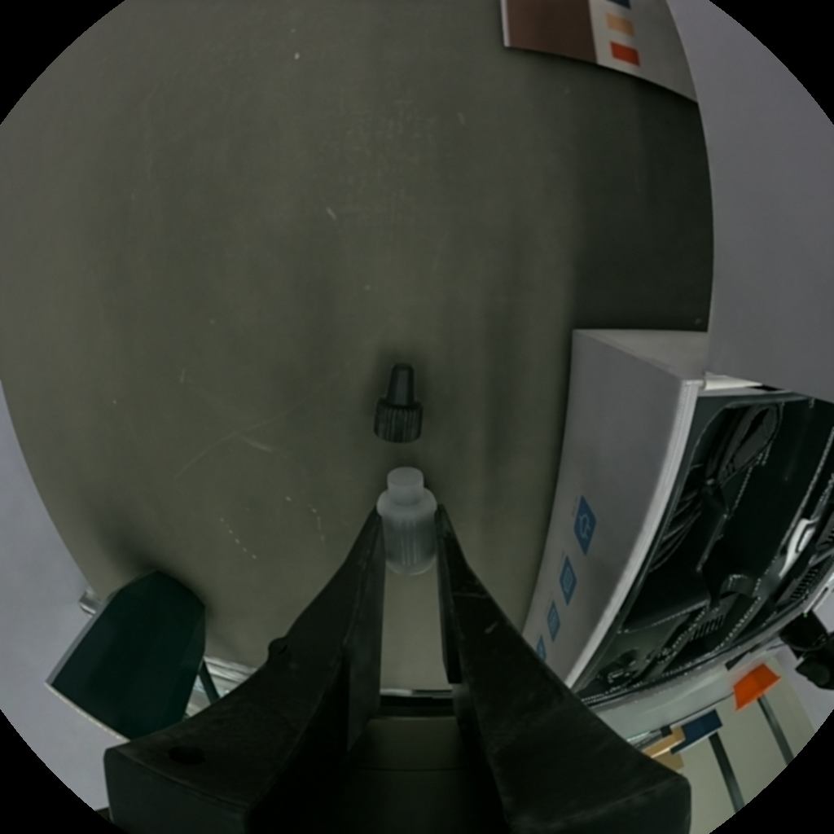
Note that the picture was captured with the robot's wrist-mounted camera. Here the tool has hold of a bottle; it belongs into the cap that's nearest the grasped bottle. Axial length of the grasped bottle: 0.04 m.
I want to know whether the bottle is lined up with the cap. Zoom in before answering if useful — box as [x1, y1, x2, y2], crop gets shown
[290, 410, 470, 590]
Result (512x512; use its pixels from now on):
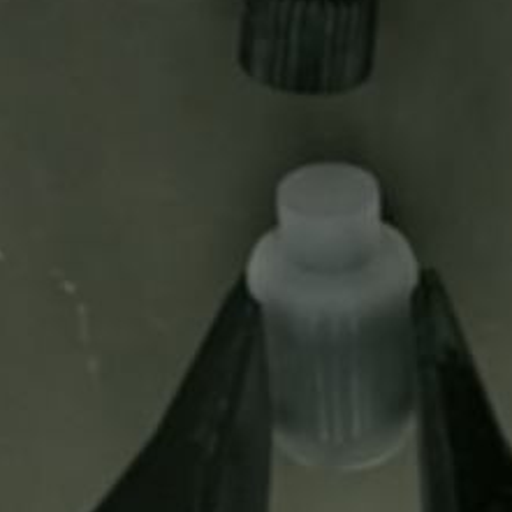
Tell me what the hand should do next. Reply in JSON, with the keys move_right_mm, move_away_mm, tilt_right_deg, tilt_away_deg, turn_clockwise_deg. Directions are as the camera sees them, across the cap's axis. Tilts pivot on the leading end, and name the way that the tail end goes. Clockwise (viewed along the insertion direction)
{"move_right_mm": -4.1, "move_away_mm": 6.4, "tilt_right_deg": -8, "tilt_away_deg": 0, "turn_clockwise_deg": 0}
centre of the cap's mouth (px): (304, 67)
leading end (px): (327, 189)
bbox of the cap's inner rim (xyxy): [250, 43, 358, 92]
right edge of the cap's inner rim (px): (359, 73)
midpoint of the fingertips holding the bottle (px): (334, 267)
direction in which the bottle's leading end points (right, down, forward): [-0.03, -0.91, -0.40]
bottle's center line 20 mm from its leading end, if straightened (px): (313, 318)
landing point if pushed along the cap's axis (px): (338, 96)
